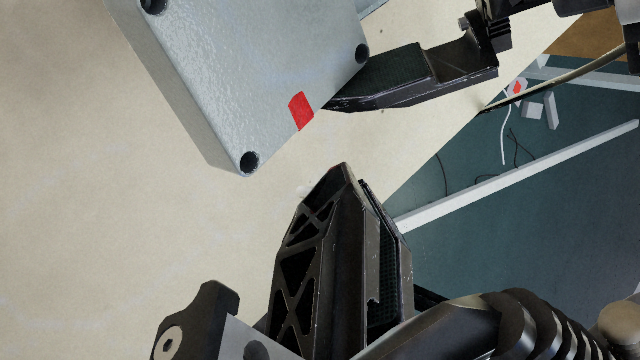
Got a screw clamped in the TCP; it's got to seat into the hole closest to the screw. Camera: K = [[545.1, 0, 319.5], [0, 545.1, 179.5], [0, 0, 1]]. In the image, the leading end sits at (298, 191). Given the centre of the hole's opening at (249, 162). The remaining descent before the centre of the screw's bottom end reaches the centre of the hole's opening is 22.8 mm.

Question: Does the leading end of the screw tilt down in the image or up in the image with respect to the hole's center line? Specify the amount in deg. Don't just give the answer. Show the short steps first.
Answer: Leading end at (298, 191)
10 mm back along its center line: (322, 193)
If it were straight, that would be at (320, 199)
The difference has a component of 6.5 px up in the image
At about 3.11 px/mm, that's 6.5 / 3.11 = 2.1 mm
Its back end leans asin(2.1 / 10) = 12° that way, so its leading end points down in the image
=> 12 degrees down
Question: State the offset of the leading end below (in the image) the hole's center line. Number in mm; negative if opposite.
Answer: +3.6
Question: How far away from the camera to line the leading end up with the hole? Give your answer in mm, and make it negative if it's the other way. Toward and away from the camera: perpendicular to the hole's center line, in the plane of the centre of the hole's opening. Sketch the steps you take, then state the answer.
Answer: Leading end at (298, 191), hole at (249, 162)
Gap along the axis ≈ 22.8 mm
Pushed straight in, it lands at (254, 175)
Its miss has a component of 9.5 px farther from the camera
Scale that way ≈ 2.09 px/mm
Offset = 9.5 / 2.09 = 4.5 mm
=> -4.5
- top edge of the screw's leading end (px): (299, 185)
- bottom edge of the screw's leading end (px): (297, 197)
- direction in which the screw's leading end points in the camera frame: [-0.79, -0.05, 0.62]
